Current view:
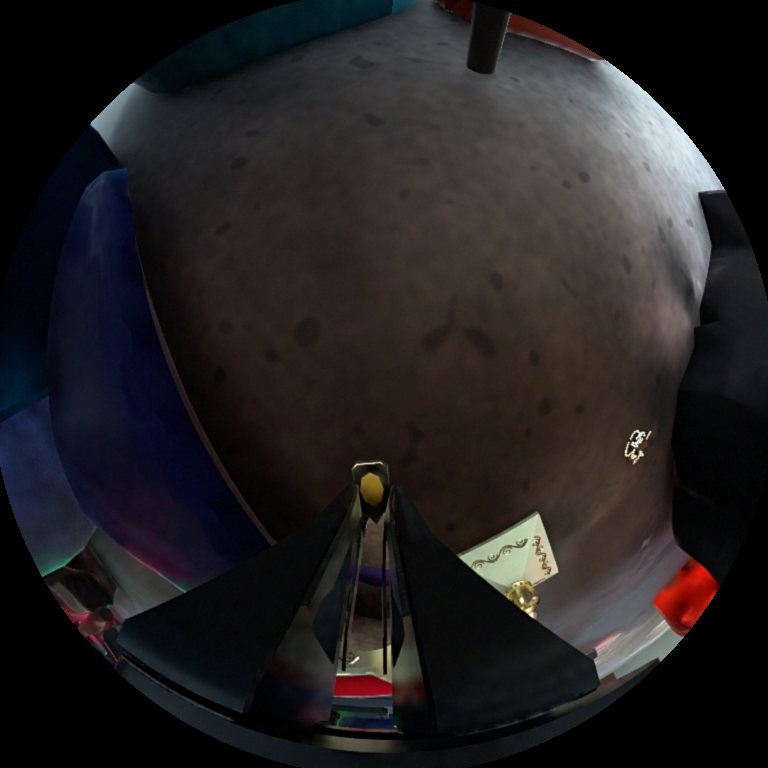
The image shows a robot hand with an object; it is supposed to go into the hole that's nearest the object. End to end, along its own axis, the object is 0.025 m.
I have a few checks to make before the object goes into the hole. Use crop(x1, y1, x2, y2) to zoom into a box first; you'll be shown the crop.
crop(280, 440, 450, 610)
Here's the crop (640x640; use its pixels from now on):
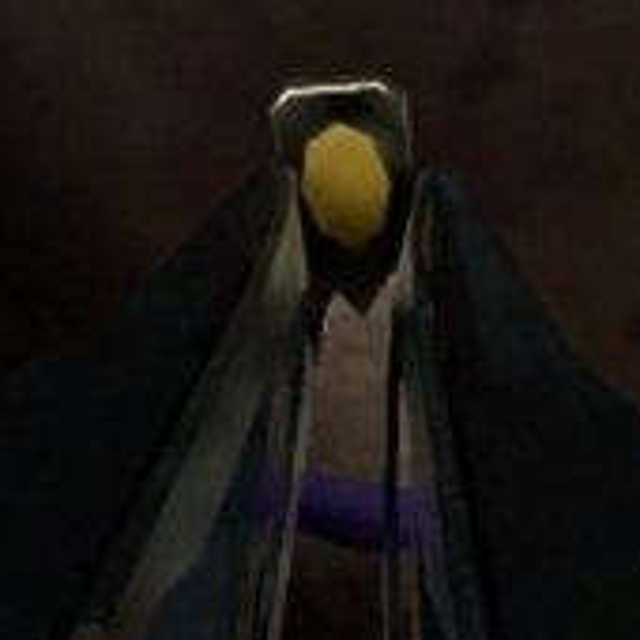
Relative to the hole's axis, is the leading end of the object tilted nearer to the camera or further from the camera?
Nearer
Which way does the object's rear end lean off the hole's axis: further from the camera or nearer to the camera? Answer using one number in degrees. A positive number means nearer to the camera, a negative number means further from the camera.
-5
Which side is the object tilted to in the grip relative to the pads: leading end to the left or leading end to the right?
Right
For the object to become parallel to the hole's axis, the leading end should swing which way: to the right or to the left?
Left
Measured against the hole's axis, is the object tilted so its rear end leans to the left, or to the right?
Left
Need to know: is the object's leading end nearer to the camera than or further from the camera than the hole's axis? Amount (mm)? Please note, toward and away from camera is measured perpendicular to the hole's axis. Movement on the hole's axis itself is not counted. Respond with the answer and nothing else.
Further, 5.6 mm
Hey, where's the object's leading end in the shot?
(364, 313)
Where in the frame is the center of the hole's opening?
(362, 515)
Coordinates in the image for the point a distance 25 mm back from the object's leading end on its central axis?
(335, 79)
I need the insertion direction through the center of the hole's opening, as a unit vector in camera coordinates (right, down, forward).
[-0.19, 0.96, 0.21]
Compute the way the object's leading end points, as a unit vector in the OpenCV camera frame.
[0.09, 0.99, 0.08]
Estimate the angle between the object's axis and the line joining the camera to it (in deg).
56 degrees
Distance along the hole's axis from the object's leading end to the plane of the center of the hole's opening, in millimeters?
24.5 mm
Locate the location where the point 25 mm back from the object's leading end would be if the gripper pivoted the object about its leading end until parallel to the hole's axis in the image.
(416, 99)
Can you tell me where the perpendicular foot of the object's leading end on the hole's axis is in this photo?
(409, 364)
